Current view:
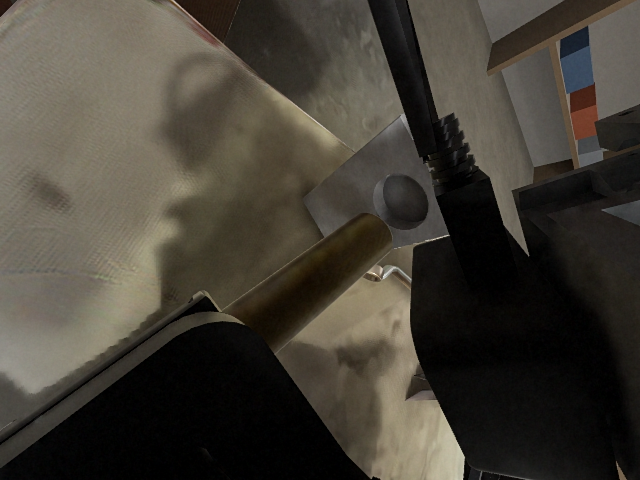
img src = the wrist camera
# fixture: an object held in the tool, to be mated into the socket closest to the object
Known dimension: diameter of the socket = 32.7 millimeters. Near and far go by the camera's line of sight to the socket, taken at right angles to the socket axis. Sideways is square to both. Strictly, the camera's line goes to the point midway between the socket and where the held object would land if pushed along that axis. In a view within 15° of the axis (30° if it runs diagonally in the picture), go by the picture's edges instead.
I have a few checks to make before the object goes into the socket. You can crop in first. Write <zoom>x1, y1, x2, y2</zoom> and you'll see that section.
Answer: <zoom>210, 100, 510, 400</zoom>
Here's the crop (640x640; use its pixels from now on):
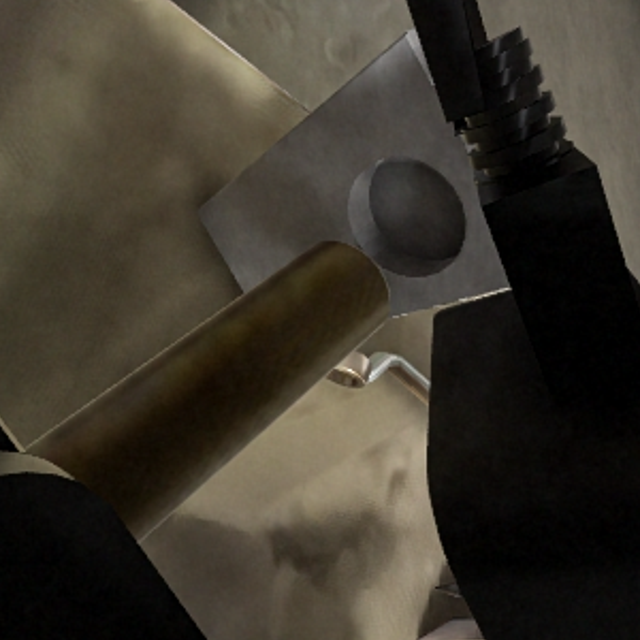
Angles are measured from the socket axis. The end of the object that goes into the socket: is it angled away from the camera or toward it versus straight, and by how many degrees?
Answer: Toward the camera, 5.8°
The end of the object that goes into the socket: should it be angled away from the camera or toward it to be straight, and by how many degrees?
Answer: Away from the camera, 5.8°
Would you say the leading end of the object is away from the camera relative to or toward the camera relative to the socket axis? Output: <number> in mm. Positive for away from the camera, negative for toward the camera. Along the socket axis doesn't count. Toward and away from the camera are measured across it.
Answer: 17.5
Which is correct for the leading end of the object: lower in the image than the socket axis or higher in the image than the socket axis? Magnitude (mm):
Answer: lower, 4.9 mm
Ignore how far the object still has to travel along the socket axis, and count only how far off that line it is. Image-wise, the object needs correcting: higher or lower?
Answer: Higher
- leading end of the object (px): (351, 281)
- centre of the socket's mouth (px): (402, 220)
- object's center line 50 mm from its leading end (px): (215, 389)
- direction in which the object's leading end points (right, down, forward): [0.73, -0.51, 0.46]
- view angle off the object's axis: 50.7°
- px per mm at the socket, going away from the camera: 3.3
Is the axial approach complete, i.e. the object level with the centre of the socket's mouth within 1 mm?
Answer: no
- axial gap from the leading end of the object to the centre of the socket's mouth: 10.5 mm
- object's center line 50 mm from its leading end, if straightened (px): (222, 382)
